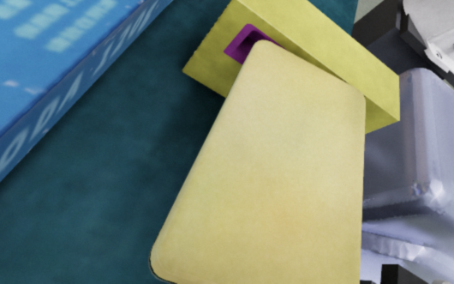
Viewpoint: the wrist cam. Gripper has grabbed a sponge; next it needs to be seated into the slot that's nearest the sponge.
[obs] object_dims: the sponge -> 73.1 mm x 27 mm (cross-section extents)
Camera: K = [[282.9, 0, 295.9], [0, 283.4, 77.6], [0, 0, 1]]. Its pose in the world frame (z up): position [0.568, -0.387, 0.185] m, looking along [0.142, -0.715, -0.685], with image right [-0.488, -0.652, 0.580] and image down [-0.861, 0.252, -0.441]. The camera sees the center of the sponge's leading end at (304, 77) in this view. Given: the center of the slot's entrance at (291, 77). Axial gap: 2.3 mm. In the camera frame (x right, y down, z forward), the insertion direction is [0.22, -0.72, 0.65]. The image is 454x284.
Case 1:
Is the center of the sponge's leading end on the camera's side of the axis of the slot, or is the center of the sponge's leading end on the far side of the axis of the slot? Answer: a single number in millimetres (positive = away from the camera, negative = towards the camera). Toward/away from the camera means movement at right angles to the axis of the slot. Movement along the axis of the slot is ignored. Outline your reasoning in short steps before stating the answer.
Leading end at (304, 77), slot at (291, 77)
Gap along the axis ≈ 2.3 mm
Pushed straight in, it lands at (305, 74)
Its miss has a component of 6.3 px towards the camera
Scale that way ≈ 1.06 px/mm
Offset = 6.3 / 1.06 = 5.9 mm
Final answer: -5.9

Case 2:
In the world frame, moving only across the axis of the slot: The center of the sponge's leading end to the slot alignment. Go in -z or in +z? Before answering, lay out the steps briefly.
Move right ≈ -8.0 mm, along [-0.72, -0.55, 0.43]
Move away from the camera ≈ 5.9 mm, along [-0.34, -0.26, -0.90]
z: -8.0 × 0.43 + 5.9 × -0.9 = -8.8 mm
Final answer: -z

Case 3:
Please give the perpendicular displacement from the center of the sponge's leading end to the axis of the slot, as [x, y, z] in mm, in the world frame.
[3.7, 2.8, -8.8]

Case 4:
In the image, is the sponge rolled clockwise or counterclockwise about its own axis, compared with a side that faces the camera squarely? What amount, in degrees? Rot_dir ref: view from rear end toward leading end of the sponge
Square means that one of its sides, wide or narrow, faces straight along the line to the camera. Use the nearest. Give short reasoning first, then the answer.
Across its leading end, its midline runs from (256, 51) to (349, 101)
Square to the camera, that would run from (252, 64) to (357, 91)
So it's rolled about 19° clockwise
Final answer: clockwise, 19°

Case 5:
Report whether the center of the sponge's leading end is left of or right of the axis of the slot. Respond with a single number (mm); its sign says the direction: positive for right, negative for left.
8.0

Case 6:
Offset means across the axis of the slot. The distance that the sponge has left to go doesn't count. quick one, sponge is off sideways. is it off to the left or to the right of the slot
to the right

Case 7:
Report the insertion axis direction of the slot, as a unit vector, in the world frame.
[0.61, -0.79, 0.00]

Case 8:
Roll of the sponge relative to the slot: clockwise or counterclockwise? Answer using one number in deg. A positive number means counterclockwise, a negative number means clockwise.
10

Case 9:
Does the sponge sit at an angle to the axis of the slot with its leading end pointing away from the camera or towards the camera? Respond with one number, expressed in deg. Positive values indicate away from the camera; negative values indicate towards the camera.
3

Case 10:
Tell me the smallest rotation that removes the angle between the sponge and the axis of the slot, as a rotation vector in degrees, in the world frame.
[-3, -2, 1]

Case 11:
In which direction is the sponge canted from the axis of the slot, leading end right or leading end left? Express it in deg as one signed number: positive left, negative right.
1
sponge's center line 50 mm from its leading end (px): (286, 148)
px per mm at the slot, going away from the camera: 1.0
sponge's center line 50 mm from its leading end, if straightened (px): (284, 150)
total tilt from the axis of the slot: 3°
